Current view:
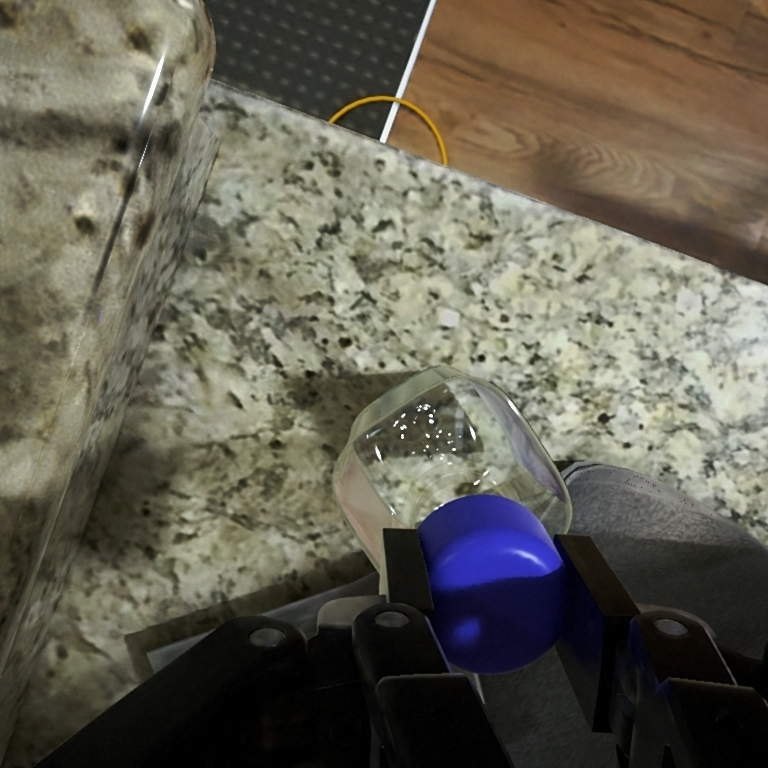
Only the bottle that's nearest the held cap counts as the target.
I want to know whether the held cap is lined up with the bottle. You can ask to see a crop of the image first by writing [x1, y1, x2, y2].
[360, 430, 620, 690]
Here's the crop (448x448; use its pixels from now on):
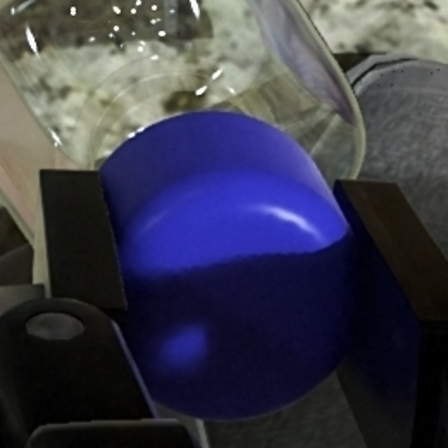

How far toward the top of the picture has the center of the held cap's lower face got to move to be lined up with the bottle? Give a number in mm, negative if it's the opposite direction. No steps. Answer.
+0.4

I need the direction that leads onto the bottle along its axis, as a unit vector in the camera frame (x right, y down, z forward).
[0.01, -0.05, 1.00]

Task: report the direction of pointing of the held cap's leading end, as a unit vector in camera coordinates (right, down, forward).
[-0.05, -0.24, 0.97]

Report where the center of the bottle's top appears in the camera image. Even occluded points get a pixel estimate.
[184, 181]

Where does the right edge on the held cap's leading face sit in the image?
[331, 226]

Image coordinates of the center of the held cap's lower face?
[204, 229]

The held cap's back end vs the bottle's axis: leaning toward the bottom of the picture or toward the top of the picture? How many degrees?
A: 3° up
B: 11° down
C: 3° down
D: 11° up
B

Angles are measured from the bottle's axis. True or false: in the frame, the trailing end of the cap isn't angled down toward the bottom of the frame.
False

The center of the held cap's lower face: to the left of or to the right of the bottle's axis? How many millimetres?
right, 0.4 mm

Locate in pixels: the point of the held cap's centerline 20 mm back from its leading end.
[235, 313]

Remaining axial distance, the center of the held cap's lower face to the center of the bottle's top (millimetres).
Hard to tell when looking along the axis: roughly 6 to 27 mm. A side view would help.

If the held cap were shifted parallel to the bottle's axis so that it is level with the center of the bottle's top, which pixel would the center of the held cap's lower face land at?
[187, 184]

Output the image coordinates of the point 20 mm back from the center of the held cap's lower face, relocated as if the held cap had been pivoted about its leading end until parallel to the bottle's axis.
[223, 280]

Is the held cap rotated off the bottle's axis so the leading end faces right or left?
left

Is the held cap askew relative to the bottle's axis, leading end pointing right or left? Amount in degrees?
left, 4°

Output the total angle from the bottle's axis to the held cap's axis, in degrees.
11°
